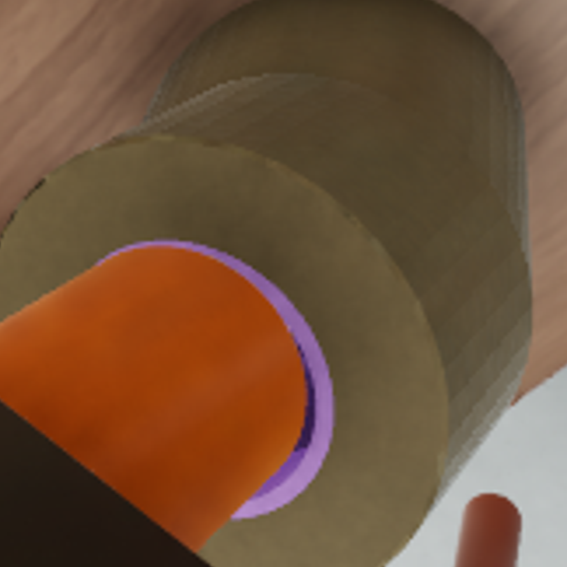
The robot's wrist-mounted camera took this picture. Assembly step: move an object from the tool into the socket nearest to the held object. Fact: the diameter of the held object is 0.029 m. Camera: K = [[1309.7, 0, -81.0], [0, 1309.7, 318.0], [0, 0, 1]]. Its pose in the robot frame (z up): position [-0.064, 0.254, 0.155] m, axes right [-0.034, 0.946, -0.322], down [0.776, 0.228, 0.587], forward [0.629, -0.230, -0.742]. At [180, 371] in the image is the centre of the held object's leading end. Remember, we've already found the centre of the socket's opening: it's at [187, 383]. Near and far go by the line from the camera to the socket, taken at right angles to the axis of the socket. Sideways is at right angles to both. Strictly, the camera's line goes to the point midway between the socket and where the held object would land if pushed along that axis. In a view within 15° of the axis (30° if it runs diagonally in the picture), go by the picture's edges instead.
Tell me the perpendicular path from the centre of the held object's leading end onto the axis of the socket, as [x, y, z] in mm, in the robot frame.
[13.5, -5.9, 0.0]

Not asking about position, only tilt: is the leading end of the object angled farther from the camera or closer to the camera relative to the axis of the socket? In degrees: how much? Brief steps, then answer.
Leading end at [180, 371]
20 mm back along its center line: [83, 447]
If it were straight, that would be at [83, 449]
The difference has a component of 1.3 px closer to the camera
At about 7.61 px/mm, that's 1.3 / 7.61 = 0.2 mm
Its tail end leans asin(0.2 / 20) = 1° that way, so its leading end points farther from the camera
=> 1° farther

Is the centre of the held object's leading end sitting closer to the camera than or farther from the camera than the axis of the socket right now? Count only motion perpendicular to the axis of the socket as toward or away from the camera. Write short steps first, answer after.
Leading end at [180, 371], socket at [187, 383]
Gap along the axis ≈ 18.9 mm
Pushed straight in, it lands at [255, 310]
Its miss has a component of 99.5 px closer to the camera
Scale that way ≈ 6.8 px/mm
Offset = 99.5 / 6.8 = 14.6 mm
=> Closer

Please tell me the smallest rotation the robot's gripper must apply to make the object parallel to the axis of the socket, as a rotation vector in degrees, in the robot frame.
[0, 1, 0]

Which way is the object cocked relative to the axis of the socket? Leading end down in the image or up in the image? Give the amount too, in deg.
1° down

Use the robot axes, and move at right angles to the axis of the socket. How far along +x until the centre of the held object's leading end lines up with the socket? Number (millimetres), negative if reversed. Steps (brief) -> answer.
Move down in the image ≈ 1.6 mm, along [0.47, 0.80, 0.37]
Move farther from the camera ≈ 14.6 mm, along [0.87, -0.49, -0.04]
x: 1.6 × 0.47 + 14.6 × 0.87 = 13.5 mm
=> +13.5
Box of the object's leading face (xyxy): [66, 243, 308, 492]
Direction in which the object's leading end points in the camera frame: [0.62, -0.34, 0.71]
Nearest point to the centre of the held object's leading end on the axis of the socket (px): [110, 446]
